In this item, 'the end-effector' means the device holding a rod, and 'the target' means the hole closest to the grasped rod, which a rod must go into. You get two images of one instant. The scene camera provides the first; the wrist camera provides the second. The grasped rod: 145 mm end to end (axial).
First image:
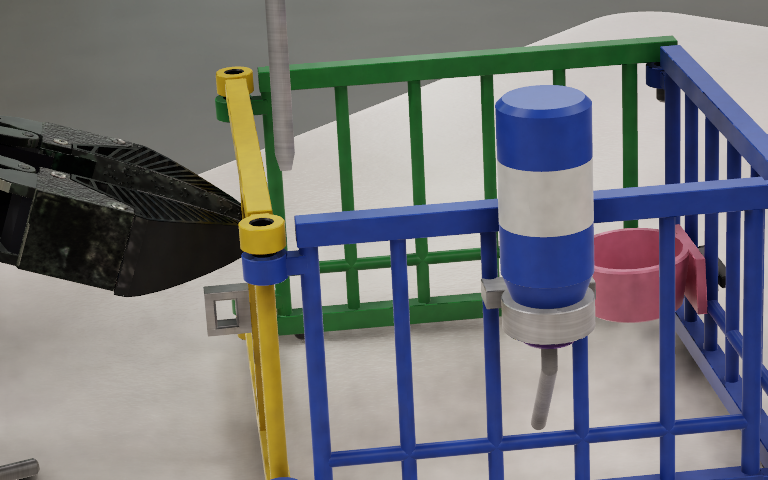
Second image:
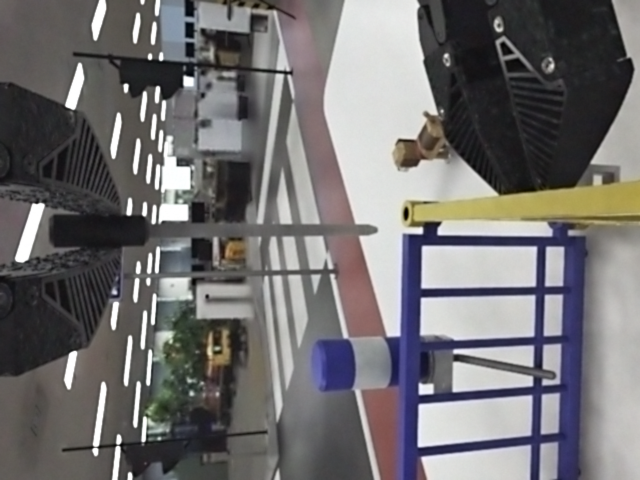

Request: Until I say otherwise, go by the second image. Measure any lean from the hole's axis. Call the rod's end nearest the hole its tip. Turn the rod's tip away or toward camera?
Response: toward
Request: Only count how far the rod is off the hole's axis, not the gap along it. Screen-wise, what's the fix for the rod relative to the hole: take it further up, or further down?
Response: Take it further up on the screen.
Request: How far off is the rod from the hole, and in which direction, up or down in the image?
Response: 8.5 mm down
